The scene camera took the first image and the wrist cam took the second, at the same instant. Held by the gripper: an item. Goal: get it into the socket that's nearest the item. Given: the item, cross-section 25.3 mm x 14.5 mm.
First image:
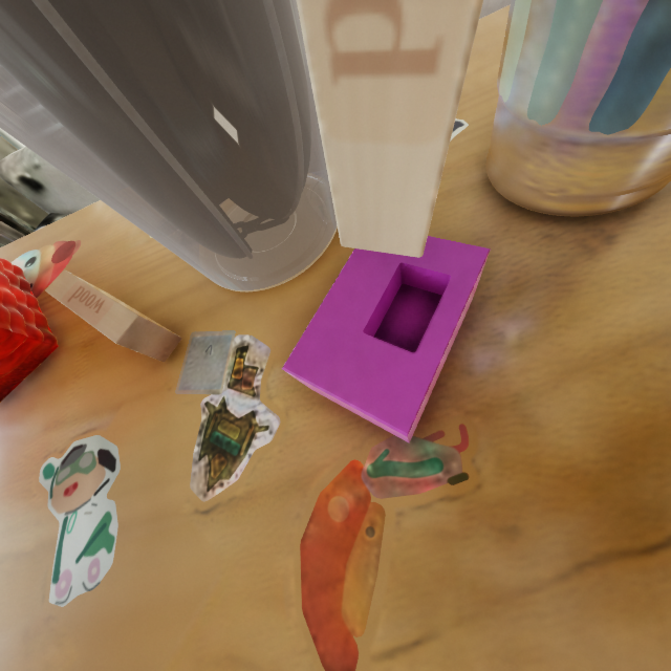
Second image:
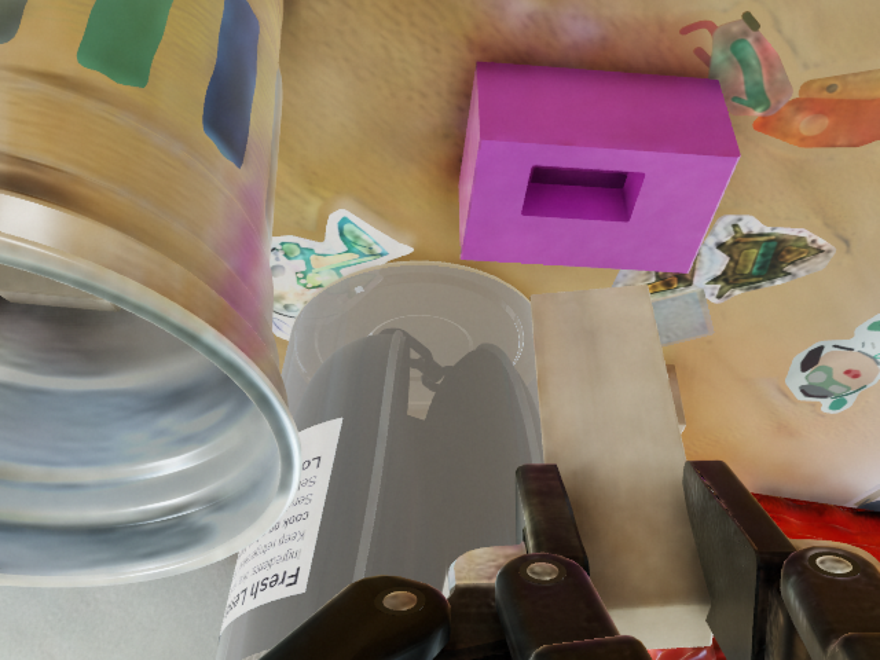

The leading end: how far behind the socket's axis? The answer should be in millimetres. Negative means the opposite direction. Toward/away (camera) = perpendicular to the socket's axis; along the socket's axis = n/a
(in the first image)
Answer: 2
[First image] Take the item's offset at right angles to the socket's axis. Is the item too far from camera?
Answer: Yes
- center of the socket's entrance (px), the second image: (581,194)
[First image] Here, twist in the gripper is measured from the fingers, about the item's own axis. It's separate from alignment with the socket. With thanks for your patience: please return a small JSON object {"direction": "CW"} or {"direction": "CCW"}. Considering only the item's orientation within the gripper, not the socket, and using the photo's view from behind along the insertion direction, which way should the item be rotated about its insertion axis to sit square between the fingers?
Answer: {"direction": "CW"}
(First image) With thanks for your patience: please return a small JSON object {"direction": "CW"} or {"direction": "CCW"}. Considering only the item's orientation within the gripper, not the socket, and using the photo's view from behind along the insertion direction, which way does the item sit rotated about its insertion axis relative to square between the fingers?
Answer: {"direction": "CCW"}
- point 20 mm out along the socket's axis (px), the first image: (404,260)
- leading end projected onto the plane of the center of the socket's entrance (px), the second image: (574,200)
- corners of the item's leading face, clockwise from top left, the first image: (373,153), (445,157), (421,259), (339,247)
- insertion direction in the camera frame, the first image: [0.26, 0.41, 0.88]
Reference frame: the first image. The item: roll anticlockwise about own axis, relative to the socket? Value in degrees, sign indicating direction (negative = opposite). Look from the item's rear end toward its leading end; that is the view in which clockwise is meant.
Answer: 12.5
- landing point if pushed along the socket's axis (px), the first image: (402,298)
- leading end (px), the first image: (394,200)
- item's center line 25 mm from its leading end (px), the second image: (601,397)
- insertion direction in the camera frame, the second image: [0.00, -0.78, 0.62]
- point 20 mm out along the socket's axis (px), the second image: (590,255)
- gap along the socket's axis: 35 mm
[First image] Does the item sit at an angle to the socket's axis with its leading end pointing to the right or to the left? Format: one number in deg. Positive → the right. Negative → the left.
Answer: -6.9
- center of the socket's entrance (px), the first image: (407,304)
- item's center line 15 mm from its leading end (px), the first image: (401,110)
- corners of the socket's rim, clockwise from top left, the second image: (531,165), (646,172), (629,222), (520,215)
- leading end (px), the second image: (589,312)
